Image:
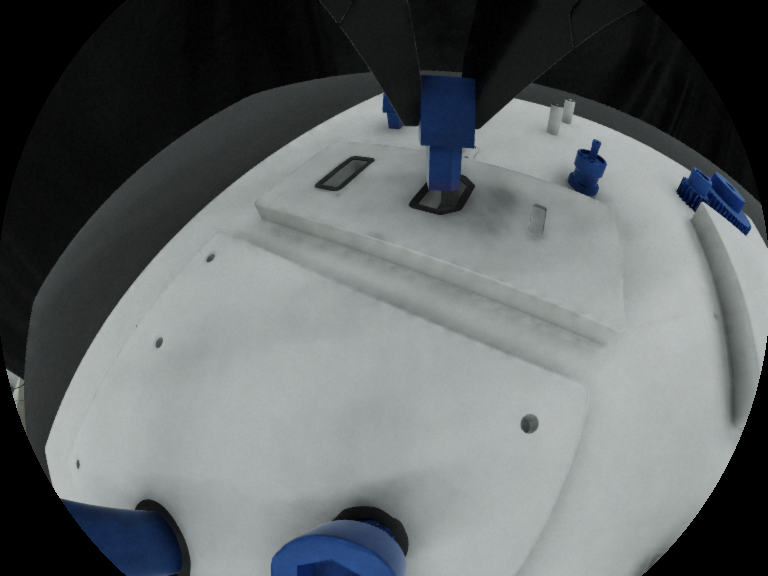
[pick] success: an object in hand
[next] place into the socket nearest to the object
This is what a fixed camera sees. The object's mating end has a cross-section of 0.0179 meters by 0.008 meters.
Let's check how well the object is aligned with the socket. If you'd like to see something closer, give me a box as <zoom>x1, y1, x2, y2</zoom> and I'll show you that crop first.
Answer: <zoom>300, 20, 570, 290</zoom>
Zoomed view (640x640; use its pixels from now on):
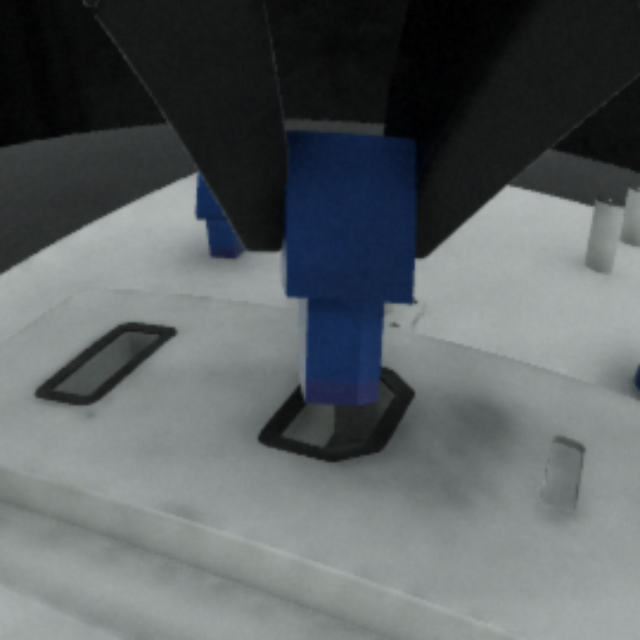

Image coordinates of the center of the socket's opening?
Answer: [345, 405]

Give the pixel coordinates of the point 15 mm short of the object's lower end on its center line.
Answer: [338, 256]

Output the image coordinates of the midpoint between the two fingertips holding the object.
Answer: [322, 236]

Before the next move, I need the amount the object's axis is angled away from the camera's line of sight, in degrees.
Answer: 76.9

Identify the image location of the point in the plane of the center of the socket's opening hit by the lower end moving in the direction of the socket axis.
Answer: [334, 423]

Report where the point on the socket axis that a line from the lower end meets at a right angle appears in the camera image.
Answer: [346, 368]

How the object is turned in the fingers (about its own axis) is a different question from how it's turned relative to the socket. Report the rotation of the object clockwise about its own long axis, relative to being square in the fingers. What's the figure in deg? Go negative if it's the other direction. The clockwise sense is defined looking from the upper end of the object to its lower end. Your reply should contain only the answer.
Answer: 2.0

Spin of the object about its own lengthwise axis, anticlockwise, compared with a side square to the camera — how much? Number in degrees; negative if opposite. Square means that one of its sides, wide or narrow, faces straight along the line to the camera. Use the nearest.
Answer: 6.1

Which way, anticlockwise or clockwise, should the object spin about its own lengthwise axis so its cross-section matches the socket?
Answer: Clockwise

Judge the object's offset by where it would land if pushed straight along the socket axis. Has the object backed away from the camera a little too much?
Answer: No

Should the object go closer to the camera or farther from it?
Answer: Farther

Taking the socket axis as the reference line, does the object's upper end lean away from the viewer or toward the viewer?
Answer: Away

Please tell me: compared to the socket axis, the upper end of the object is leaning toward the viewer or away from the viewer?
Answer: Away

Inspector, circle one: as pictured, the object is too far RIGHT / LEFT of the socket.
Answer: Left

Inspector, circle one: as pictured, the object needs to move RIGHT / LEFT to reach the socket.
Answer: Right
